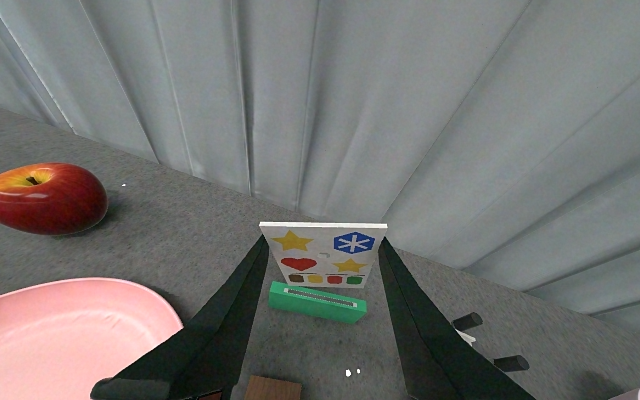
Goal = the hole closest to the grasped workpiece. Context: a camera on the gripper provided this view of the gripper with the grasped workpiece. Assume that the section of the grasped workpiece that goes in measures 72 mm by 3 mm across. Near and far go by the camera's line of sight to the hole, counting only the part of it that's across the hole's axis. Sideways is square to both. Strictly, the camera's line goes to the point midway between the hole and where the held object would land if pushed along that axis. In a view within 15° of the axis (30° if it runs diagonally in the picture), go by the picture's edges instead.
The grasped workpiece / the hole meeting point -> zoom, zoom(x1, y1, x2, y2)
zoom(230, 150, 420, 340)
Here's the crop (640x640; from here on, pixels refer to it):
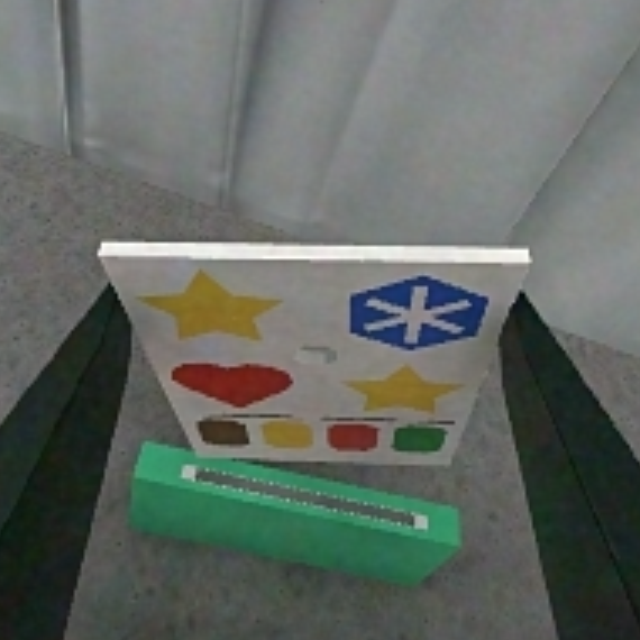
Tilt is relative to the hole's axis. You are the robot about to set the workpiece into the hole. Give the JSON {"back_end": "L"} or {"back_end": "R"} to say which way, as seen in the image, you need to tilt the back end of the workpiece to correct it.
{"back_end": "R"}
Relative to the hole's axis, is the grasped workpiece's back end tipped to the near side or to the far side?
near side
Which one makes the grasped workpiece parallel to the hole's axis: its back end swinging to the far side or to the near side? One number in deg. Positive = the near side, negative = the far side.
-12
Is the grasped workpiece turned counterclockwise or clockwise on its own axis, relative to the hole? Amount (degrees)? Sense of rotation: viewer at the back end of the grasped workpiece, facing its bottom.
5 degrees counterclockwise
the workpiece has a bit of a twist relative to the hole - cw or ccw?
ccw
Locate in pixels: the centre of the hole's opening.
(306, 497)
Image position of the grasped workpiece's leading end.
(321, 456)
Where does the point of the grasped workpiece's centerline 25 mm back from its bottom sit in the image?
(319, 424)
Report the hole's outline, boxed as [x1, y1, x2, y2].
[194, 467, 415, 526]
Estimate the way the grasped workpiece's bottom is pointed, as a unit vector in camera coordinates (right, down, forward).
[0.04, 0.66, 0.75]
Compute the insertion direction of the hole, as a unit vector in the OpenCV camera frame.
[-0.21, 0.71, 0.67]
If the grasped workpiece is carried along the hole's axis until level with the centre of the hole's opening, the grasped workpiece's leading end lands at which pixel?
(298, 498)
